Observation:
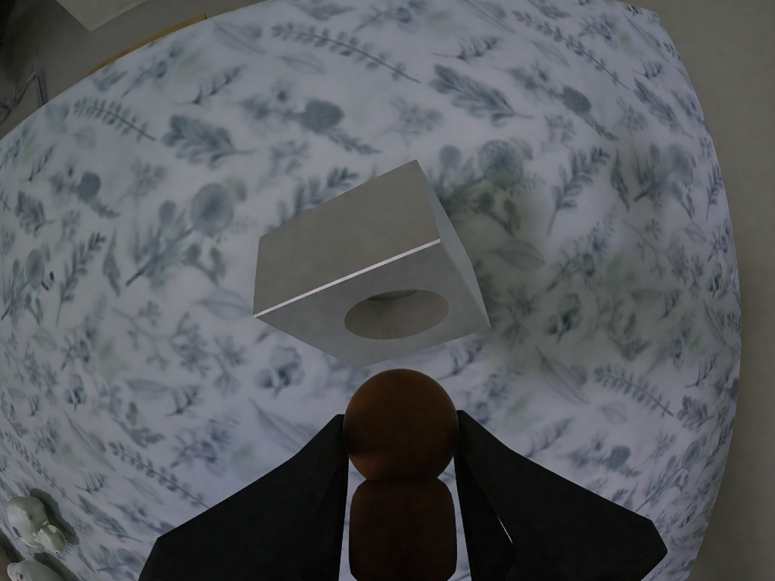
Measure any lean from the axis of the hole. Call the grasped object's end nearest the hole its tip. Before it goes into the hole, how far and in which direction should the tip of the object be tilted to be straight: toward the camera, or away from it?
2° away from the camera
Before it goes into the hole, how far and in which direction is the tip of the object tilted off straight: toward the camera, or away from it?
2° toward the camera
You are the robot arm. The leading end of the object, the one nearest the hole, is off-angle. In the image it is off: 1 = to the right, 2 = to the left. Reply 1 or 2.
1
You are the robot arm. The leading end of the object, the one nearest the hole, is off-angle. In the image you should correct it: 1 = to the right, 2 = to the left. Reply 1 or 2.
2
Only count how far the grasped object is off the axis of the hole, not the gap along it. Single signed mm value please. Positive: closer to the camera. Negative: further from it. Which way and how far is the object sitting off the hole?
-1
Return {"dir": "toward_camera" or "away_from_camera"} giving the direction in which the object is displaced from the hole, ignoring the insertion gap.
{"dir": "away_from_camera"}
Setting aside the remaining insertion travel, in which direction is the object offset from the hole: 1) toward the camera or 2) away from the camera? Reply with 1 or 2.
2
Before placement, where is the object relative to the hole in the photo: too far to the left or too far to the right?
It's too far to the left.
